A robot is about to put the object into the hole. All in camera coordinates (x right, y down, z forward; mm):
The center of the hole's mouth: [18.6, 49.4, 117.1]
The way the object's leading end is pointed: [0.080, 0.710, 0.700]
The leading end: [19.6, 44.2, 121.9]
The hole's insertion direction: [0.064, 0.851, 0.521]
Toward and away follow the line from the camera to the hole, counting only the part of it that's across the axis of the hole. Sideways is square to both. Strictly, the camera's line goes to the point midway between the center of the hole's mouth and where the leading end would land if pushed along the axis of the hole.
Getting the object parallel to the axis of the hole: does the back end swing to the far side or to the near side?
far side
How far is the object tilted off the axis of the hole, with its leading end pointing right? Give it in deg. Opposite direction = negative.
-1
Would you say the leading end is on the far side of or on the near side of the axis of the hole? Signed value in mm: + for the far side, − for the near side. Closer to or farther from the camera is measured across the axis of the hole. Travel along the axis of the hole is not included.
7
